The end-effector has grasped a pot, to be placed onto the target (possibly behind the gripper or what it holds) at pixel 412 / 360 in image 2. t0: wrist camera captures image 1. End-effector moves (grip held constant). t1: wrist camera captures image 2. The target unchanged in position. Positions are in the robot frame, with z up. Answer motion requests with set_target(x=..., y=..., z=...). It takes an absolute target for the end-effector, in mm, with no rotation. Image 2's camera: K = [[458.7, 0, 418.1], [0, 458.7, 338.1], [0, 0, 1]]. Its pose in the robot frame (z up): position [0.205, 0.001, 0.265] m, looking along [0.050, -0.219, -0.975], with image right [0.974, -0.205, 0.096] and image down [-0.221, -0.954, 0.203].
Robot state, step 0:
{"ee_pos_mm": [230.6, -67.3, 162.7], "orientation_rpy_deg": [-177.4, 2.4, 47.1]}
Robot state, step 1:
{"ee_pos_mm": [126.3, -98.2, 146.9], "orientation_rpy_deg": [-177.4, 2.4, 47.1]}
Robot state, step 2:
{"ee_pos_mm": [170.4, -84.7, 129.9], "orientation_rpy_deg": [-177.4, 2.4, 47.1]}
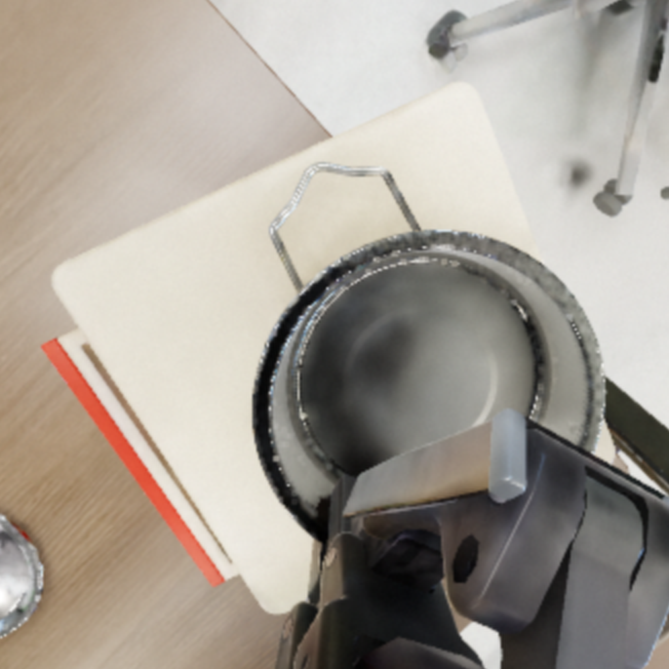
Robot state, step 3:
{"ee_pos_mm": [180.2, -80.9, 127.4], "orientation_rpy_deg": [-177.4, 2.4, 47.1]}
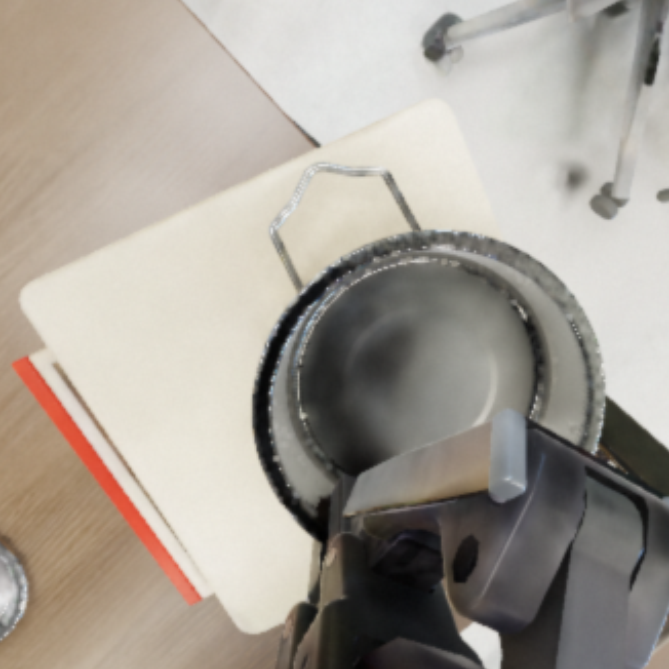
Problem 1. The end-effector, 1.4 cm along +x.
set_target(x=194.2, y=-80.9, z=127.4)

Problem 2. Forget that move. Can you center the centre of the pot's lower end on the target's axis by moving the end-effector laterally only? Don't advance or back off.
set_target(x=178.8, y=-73.3, z=127.4)
